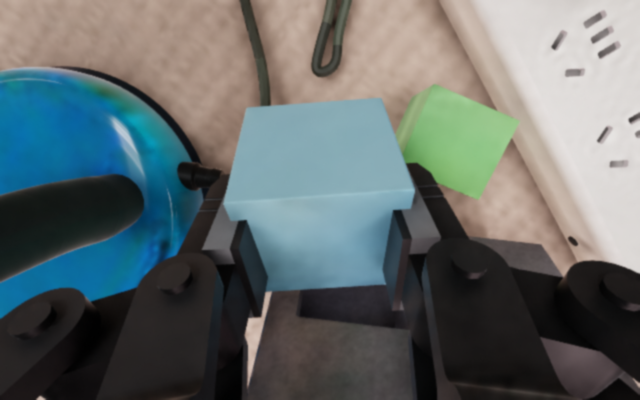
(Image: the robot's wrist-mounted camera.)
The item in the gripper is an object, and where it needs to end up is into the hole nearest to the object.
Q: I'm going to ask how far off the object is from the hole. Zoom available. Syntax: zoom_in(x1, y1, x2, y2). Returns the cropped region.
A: zoom_in(190, 50, 540, 400)
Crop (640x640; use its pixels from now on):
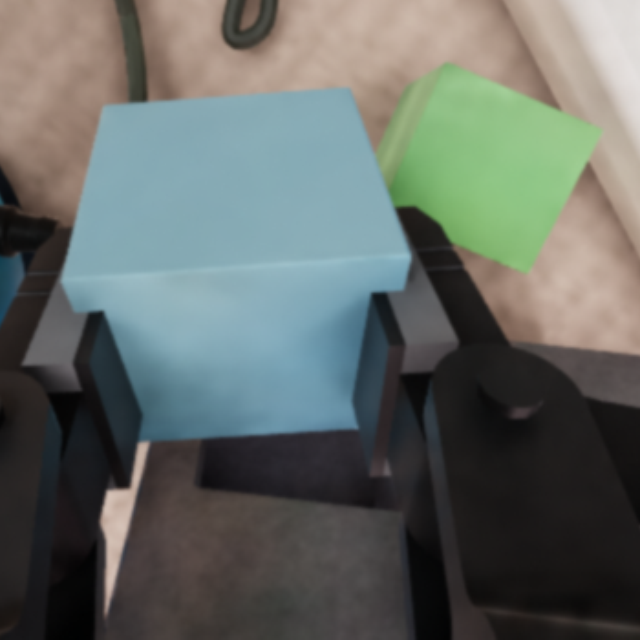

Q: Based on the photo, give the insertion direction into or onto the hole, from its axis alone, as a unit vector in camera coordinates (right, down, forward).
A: [-0.07, 0.79, 0.61]

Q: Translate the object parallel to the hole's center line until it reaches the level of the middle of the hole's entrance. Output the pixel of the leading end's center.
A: (236, 421)

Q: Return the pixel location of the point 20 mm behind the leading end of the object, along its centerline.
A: (240, 257)

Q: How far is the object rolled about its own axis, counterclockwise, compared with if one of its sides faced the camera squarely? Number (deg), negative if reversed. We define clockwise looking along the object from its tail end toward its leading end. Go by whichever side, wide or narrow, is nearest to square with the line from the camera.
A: 0

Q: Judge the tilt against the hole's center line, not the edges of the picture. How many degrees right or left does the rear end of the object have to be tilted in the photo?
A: 5° right.

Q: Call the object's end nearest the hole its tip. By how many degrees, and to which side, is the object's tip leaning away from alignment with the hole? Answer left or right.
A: 5 degrees, right

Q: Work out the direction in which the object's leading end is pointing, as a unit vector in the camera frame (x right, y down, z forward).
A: [0.05, 0.67, 0.74]

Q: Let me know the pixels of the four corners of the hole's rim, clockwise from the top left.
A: (217, 338), (385, 357), (412, 513), (193, 487)

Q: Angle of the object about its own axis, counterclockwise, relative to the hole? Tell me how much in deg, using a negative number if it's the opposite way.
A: 7

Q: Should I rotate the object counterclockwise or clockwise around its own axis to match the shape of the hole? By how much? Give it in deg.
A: 7° clockwise

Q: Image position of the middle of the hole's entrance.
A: (301, 413)

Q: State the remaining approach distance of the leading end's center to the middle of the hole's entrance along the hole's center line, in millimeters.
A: 21.5 mm

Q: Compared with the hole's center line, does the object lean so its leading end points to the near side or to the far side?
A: far side

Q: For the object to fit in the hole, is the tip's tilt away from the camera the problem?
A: Yes

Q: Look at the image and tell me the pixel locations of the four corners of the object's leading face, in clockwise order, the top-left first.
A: (148, 272), (334, 260), (372, 428), (132, 443)

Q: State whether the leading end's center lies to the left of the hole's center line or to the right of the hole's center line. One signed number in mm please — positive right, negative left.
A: -12.1

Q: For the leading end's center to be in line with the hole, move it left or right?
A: right

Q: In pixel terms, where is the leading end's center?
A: (245, 340)

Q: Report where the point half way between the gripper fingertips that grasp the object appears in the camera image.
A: (239, 258)

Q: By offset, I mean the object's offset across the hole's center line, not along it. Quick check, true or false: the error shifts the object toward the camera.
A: True

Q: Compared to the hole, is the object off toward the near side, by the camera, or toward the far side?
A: Toward the near side, 4.8 mm.
